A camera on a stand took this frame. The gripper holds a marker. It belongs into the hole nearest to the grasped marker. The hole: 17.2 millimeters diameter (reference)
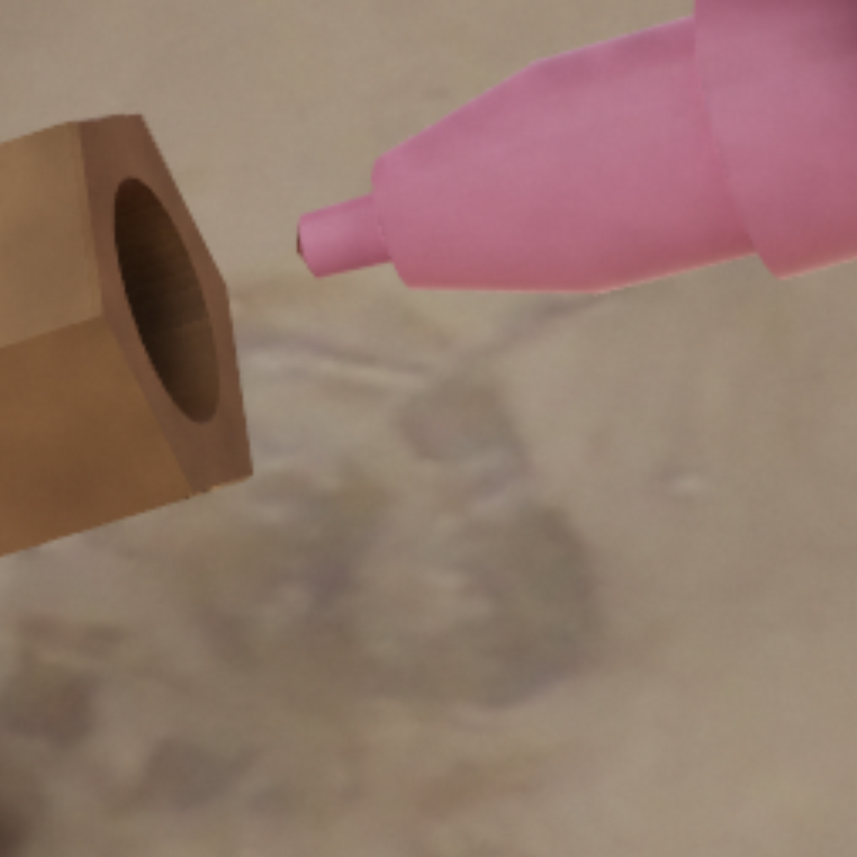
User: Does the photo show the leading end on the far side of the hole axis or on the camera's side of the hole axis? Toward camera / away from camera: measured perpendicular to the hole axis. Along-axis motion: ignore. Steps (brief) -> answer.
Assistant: Leading end at [296, 250], hole at [166, 300]
Gap along the axis ≈ 10.8 mm
Pushed straight in, it lands at [145, 298]
Its miss has a component of 19.5 px towards the camera
Scale that way ≈ 4.32 px/mm
Offset = 19.5 / 4.32 = 4.5 mm
So: camera's side

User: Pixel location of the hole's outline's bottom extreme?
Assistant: [206, 423]

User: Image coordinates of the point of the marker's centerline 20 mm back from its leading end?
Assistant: [583, 172]

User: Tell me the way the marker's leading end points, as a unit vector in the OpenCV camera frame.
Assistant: [-0.94, 0.25, 0.24]

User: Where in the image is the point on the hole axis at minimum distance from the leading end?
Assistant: [316, 252]
